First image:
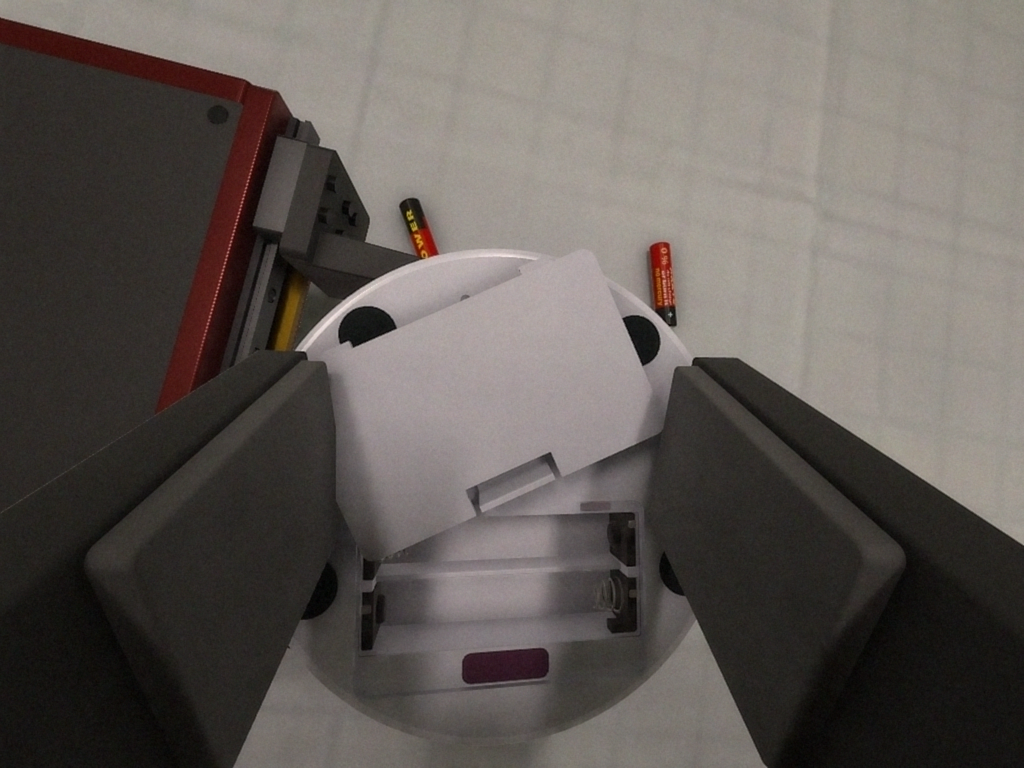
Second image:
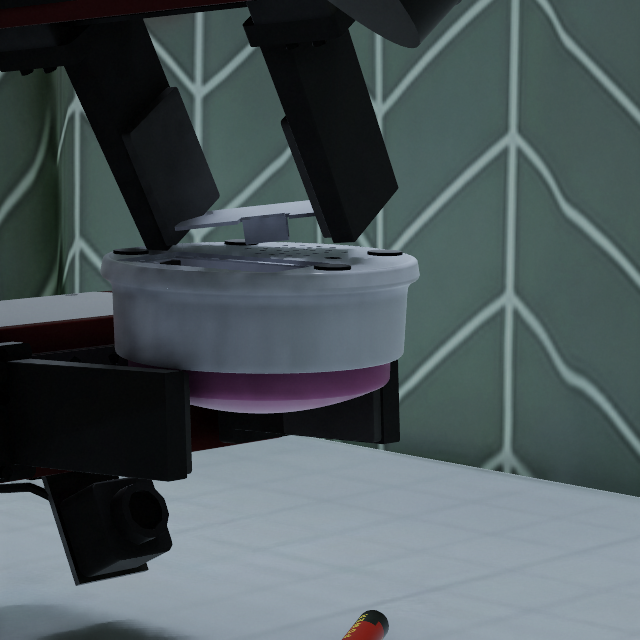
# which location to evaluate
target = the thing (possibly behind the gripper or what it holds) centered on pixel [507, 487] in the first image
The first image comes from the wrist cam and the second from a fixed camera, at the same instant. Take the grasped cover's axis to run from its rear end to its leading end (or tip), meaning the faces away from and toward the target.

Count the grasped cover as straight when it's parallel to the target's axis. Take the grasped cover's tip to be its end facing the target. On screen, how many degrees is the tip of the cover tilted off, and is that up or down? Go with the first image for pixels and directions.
6°, up
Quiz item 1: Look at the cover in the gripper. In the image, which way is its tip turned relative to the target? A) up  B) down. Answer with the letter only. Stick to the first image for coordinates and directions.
A
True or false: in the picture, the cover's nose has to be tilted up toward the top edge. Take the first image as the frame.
False
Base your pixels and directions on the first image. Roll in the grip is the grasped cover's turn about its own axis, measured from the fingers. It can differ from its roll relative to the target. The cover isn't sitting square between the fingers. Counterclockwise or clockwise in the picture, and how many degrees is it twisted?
Counterclockwise, 25°
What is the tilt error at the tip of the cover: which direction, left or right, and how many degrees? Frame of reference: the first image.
Right, 6°
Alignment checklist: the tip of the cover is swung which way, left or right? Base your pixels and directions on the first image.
right
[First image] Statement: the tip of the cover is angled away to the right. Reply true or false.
true
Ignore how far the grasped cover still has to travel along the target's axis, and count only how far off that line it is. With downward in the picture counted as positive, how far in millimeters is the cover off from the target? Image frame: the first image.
-4 mm
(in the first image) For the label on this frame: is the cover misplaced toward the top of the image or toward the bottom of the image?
Top
